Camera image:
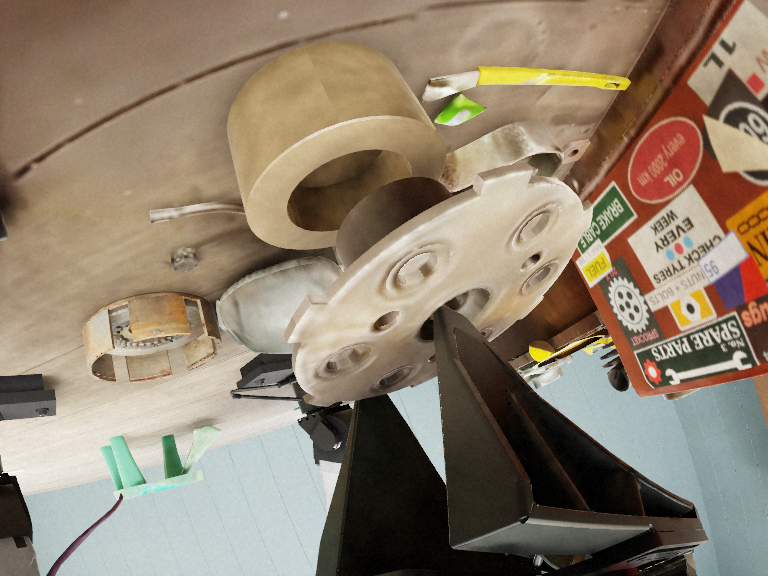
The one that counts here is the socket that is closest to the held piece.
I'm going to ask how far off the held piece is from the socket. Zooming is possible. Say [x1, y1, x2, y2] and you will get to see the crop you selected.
[200, 40, 550, 390]
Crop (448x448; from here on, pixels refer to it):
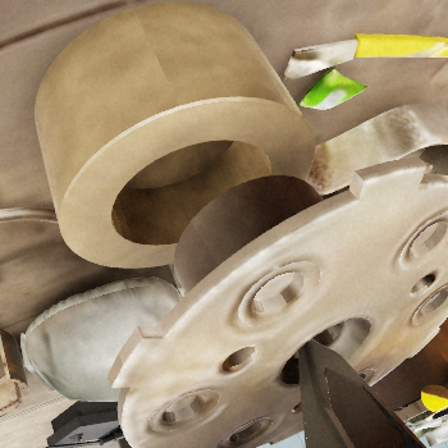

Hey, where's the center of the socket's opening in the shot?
(193, 198)

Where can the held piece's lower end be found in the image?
(249, 239)

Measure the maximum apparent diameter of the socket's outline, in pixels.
170

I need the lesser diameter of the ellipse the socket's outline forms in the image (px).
89

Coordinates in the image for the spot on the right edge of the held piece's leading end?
(319, 200)

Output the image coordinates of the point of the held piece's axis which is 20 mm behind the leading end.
(283, 288)

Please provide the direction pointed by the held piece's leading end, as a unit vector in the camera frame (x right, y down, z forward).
[-0.44, -0.75, 0.49]

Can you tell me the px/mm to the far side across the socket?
1.7

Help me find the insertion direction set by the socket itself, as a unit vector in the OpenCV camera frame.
[-0.36, -0.88, 0.30]

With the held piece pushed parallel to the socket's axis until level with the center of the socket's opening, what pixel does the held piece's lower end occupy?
(224, 183)

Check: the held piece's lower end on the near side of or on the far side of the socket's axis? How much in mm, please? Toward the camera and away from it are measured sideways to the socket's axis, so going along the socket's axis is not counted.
0.3 mm to the near side

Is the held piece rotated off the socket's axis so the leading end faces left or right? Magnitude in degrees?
7.8 deg left

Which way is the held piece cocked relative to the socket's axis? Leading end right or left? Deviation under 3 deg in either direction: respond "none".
left

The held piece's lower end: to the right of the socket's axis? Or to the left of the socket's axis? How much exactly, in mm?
10.6 mm right

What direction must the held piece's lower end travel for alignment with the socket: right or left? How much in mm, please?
10.6 mm left

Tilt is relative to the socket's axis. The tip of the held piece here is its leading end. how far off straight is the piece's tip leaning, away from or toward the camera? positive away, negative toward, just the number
+11.8°
